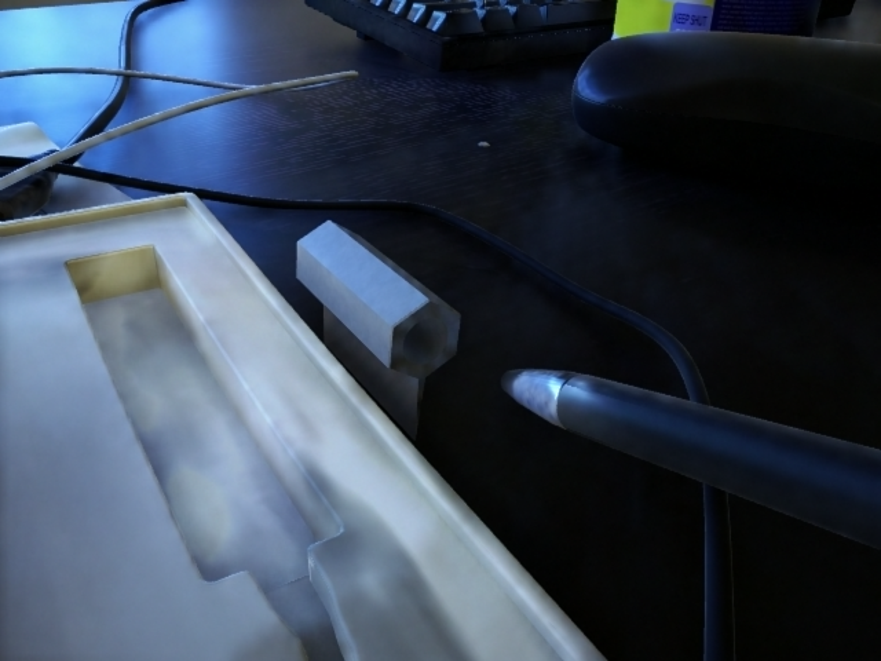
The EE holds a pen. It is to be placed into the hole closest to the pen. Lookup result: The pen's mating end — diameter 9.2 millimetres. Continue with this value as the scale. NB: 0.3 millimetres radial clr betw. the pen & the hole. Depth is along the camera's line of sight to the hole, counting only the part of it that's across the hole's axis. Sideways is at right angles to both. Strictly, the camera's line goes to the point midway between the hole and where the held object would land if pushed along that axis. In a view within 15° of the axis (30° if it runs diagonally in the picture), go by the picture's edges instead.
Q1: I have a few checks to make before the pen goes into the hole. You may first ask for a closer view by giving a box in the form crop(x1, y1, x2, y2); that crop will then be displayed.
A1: crop(310, 260, 650, 600)
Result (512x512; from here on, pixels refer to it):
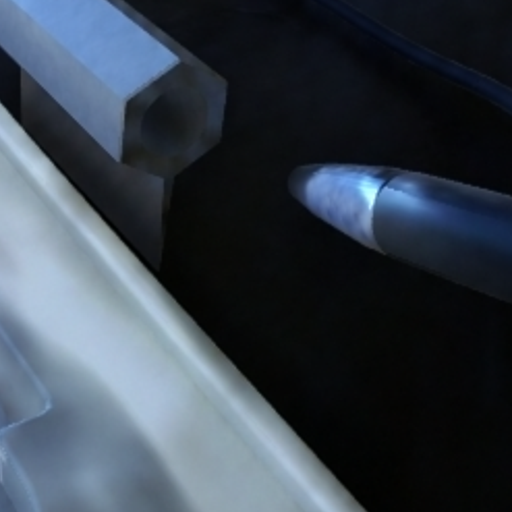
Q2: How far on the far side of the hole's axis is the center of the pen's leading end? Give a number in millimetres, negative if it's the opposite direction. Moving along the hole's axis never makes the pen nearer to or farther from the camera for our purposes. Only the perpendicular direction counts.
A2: 7.3
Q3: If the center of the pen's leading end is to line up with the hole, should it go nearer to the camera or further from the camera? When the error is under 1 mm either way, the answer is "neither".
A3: Nearer
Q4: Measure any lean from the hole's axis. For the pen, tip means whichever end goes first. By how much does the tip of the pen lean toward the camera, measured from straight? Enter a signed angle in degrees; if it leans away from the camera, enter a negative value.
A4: -20°
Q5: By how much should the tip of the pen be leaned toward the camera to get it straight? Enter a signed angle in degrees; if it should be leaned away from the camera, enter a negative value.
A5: 20°
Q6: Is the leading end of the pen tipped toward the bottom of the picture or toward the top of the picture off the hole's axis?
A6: Down
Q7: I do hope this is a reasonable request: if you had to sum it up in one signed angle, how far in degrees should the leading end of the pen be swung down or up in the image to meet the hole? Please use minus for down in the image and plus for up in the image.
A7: +11°
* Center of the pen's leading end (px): (302, 182)
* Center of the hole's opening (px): (174, 122)
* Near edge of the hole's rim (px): (151, 103)
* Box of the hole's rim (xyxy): [139, 86, 208, 157]
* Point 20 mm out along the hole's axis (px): (265, 202)
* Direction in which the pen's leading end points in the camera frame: [-0.42, -0.10, 0.90]
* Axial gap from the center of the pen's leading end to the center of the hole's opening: 16.0 mm
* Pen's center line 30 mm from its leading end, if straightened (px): (478, 327)
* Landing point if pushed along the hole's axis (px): (229, 122)
